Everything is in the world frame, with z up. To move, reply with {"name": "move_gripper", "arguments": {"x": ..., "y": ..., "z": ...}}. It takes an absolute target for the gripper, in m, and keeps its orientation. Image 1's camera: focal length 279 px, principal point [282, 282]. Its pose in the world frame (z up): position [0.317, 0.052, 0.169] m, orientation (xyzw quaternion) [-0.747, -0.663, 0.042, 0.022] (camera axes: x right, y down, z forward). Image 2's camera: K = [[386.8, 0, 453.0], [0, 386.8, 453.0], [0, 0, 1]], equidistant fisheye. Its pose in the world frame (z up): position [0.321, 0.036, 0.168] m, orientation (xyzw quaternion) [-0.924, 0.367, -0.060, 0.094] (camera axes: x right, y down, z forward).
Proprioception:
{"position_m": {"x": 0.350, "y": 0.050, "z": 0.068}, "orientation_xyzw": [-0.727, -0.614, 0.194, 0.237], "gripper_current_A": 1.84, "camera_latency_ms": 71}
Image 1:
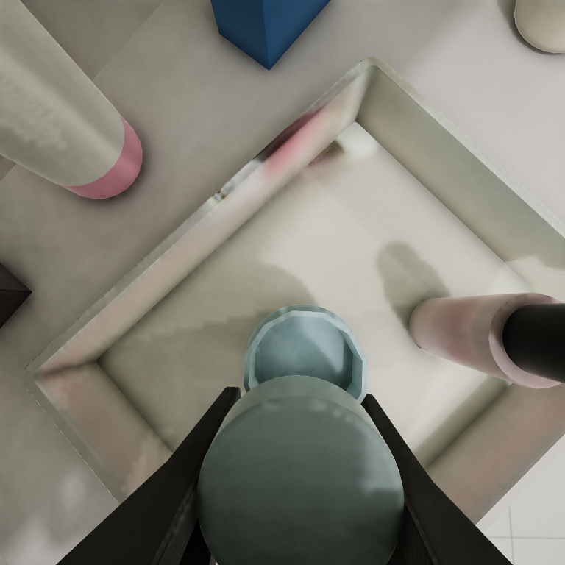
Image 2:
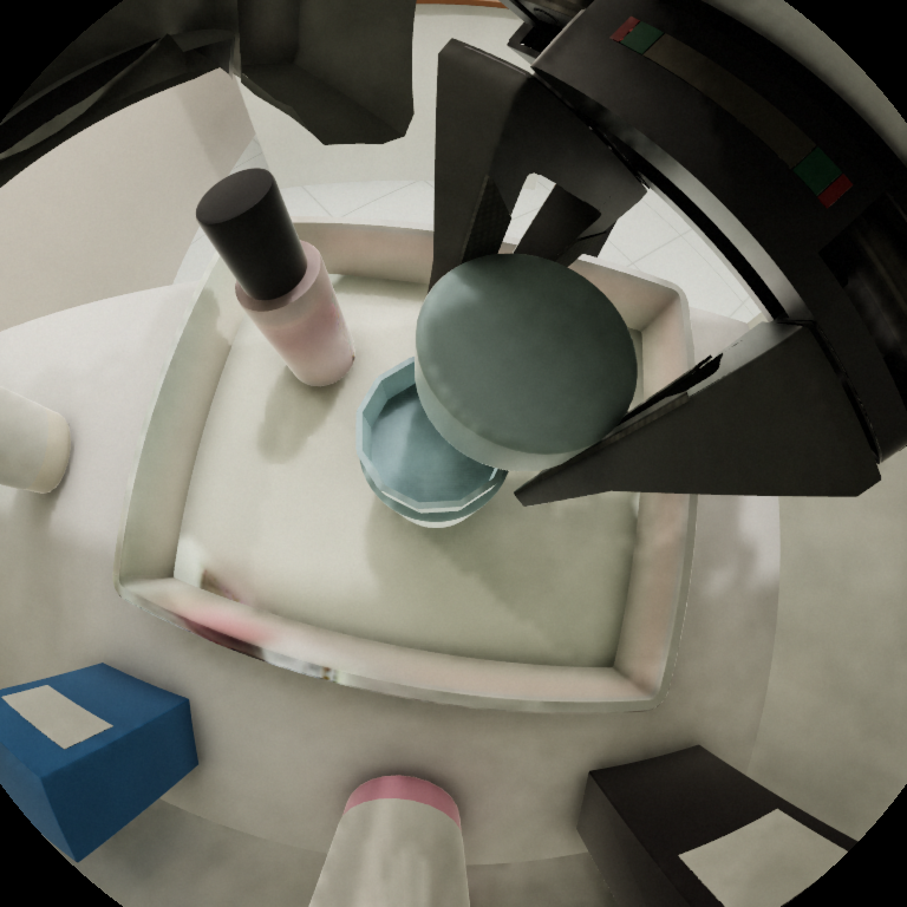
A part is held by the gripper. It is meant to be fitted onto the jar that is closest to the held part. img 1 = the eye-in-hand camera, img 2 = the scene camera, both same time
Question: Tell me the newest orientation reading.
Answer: [-0.727, -0.614, 0.194, 0.237]
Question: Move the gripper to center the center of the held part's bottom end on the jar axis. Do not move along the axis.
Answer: {"name": "move_gripper", "arguments": {"x": 0.332, "y": 0.055, "z": 0.068}}
